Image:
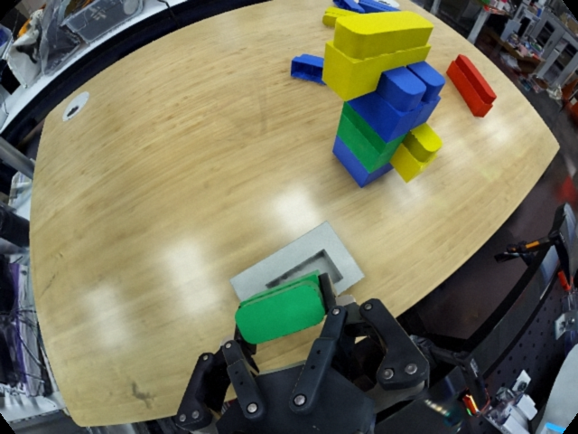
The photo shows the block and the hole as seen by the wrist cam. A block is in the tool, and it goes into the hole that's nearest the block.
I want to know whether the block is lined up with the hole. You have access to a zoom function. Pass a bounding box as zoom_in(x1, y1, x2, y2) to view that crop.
zoom_in(190, 190, 380, 380)
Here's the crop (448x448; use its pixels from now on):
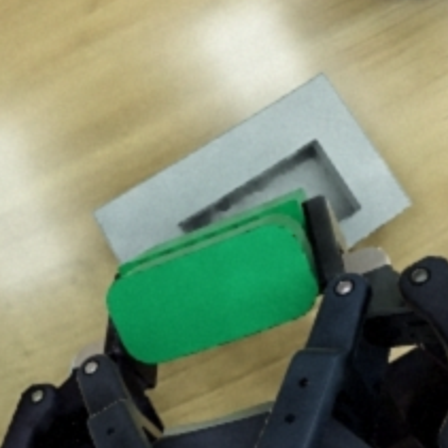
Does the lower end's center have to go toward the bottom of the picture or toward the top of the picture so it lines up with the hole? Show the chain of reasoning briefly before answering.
Lower end at (241, 256), hole at (270, 217)
Gap along the axis ≈ 8.6 mm
Pushed straight in, it lands at (241, 256)
Its miss has a component of 37.9 px toward the bottom of the picture
Scale that way ≈ 2.53 px/mm
Offset = 37.9 / 2.53 = 15.0 mm
=> Up
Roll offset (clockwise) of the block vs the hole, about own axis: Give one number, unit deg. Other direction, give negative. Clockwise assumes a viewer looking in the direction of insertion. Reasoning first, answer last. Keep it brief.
Across its lower end, its midline runs from (225, 218) to (256, 293)
Matched to the hole, that would run from (218, 221) to (263, 290)
So it's rolled about 10° clockwise
=> 10
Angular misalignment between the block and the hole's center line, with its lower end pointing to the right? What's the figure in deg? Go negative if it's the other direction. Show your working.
Lower end at (241, 256)
50 mm back along its center line: (213, 291)
If it were straight, that would be at (239, 258)
The difference has a component of 26.7 px to the left
At about 3.46 px/mm, that's 26.7 / 3.46 = 7.7 mm
Its top leans asin(7.7 / 50) = 9° that way, so its lower end points to the right
=> 9
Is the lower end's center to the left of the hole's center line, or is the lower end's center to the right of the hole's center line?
Left
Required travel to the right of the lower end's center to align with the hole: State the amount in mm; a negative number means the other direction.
11.4
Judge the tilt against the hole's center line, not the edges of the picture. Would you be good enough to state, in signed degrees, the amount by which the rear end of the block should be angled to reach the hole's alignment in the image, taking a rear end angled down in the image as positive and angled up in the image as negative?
-11°
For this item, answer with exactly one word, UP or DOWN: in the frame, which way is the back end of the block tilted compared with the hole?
DOWN
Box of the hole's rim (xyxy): [176, 138, 362, 298]
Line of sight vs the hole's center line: 4°
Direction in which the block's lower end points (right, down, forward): [0.17, 0.12, 0.98]
